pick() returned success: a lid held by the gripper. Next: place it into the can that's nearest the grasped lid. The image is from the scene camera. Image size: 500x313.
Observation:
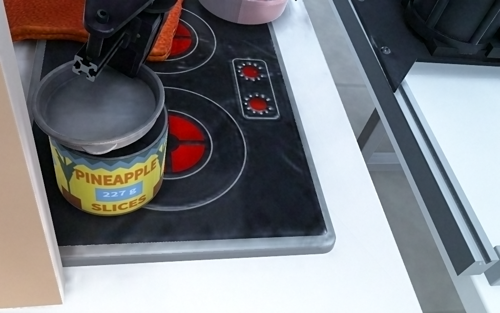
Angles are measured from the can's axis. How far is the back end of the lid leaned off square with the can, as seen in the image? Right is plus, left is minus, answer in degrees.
-7°
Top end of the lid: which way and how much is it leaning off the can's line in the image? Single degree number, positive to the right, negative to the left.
-7°
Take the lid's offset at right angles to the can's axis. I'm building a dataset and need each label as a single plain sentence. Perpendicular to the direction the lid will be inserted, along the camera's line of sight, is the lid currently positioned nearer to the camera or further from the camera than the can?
It is positioned nearer to the camera.
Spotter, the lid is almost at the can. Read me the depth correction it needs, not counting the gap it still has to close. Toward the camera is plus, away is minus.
-3.2 mm
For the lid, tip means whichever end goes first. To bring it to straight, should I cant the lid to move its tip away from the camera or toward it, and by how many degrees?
Tip away from the camera, 2°
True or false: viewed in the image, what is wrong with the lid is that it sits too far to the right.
False
